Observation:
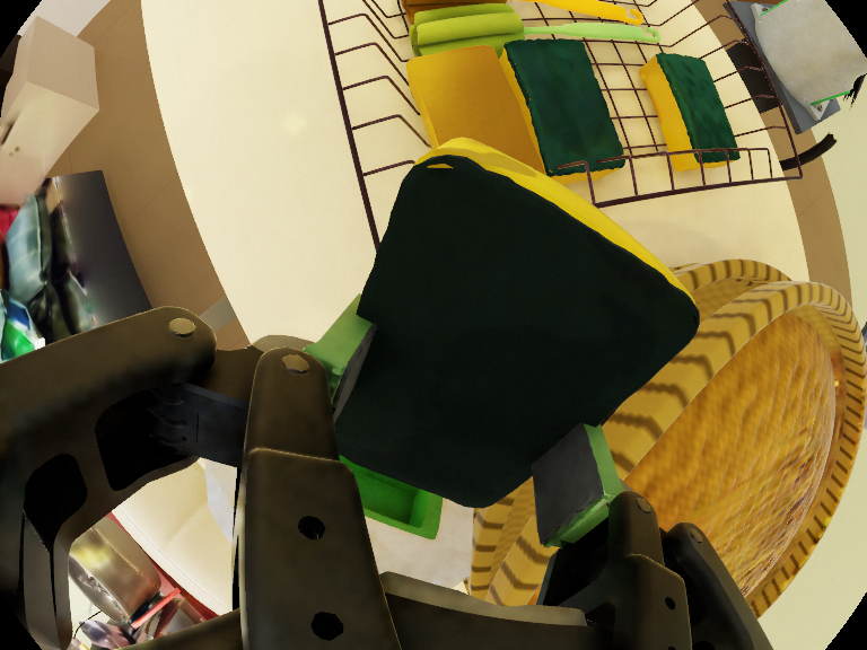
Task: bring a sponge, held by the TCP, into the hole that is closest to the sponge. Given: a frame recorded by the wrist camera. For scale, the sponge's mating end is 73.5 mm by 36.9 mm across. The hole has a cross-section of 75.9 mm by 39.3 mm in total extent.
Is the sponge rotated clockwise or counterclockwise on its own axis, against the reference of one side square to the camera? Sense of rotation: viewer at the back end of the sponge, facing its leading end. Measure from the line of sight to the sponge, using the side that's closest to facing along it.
counterclockwise
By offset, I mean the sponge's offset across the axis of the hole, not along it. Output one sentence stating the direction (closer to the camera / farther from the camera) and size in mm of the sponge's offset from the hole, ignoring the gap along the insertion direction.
The sponge is 9.2 mm closer to the camera.
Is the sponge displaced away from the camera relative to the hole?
No
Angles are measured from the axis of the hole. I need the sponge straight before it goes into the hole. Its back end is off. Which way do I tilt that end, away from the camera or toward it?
Away from the camera.
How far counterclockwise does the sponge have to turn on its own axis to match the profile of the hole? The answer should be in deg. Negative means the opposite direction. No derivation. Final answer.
-1
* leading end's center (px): (408, 445)
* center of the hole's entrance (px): (358, 471)
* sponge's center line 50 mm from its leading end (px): (466, 368)
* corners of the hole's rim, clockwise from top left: (305, 415), (432, 471), (423, 530), (272, 465)
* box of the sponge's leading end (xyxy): [327, 385, 483, 506]
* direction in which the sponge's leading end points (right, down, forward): [-0.40, 0.70, 0.58]
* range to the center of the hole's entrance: 18.0 cm
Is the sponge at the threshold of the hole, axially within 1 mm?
no
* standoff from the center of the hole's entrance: 41.1 mm
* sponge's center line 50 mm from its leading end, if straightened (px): (466, 348)
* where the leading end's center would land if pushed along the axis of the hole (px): (376, 497)
